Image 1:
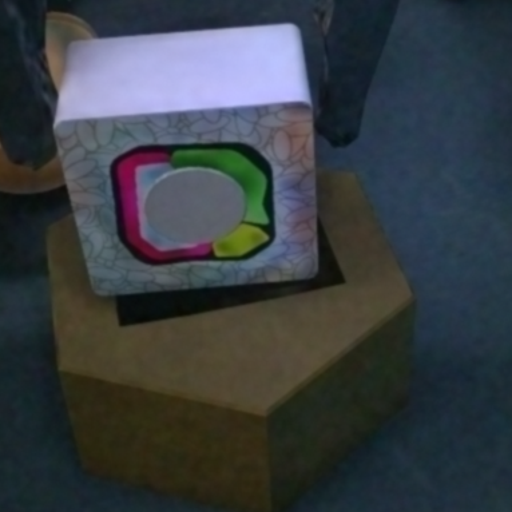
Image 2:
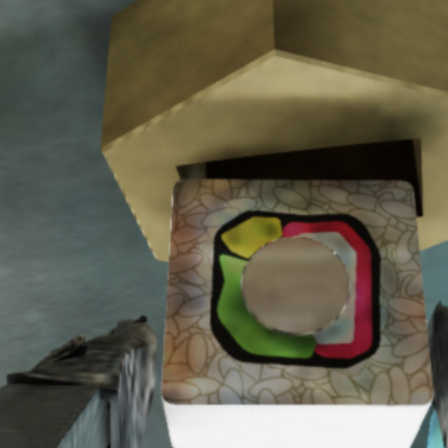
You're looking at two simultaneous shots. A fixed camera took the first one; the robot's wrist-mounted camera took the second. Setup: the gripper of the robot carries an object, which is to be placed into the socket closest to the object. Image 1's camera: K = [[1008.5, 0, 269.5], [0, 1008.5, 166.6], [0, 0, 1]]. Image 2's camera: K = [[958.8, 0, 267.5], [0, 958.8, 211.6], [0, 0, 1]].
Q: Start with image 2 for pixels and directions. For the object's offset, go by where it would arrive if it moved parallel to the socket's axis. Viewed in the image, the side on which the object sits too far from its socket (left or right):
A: Left
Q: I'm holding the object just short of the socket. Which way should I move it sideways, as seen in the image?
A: Right.
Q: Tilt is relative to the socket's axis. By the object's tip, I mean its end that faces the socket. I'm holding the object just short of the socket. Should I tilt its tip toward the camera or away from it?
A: Away from the camera.
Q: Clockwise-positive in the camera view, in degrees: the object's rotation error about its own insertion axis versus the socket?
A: 10°
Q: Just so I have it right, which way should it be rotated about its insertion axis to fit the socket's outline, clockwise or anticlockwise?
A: Anticlockwise
